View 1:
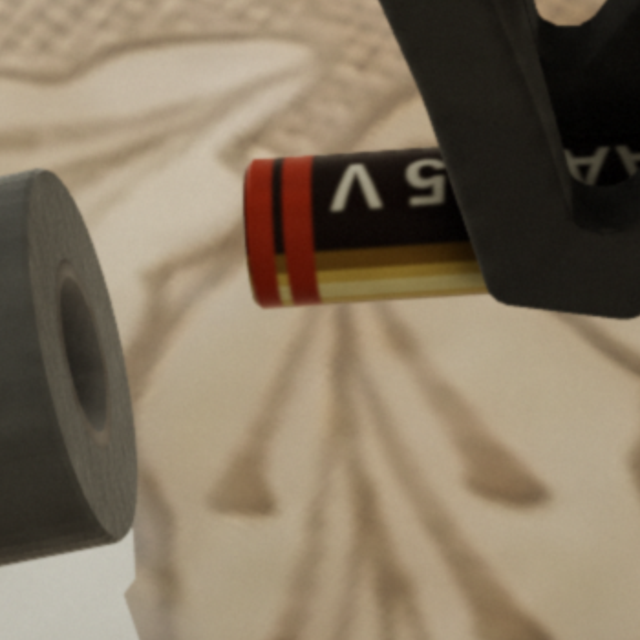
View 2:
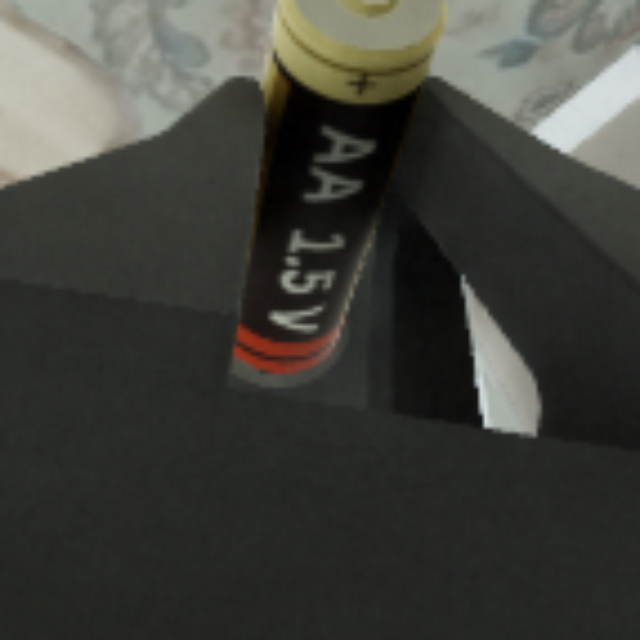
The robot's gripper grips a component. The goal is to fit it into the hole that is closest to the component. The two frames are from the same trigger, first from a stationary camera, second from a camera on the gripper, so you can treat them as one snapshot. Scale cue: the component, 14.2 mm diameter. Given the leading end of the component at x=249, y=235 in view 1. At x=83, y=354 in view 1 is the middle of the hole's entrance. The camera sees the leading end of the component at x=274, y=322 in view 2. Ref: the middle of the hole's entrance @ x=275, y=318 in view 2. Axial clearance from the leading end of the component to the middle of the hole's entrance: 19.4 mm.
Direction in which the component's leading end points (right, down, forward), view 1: [-0.98, 0.06, 0.18]
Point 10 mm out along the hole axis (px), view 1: x=183, y=333
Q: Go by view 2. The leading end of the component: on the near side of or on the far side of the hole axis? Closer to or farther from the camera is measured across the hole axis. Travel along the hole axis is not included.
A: Near side
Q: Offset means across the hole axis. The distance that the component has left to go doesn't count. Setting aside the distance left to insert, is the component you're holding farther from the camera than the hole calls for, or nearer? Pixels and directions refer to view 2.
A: Nearer
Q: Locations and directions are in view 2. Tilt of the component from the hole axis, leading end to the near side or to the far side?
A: Near side
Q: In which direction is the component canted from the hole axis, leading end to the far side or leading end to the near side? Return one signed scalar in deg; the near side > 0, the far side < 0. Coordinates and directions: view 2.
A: 9
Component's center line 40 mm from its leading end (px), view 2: x=345, y=67
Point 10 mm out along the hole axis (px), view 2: x=284, y=281
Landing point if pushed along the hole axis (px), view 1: x=52, y=276
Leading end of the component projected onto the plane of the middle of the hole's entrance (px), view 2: x=258, y=391
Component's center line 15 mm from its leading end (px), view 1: x=408, y=224
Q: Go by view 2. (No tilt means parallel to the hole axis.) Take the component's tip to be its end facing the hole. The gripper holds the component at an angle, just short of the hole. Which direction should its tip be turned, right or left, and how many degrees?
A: Right, 2 degrees
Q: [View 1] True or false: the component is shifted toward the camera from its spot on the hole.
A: True
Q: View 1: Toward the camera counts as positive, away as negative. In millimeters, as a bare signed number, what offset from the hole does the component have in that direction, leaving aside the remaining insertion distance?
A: 6.5
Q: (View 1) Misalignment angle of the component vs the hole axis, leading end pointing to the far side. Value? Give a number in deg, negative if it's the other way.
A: -5
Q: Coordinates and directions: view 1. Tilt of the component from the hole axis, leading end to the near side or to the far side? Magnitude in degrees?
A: Near side, 5 degrees
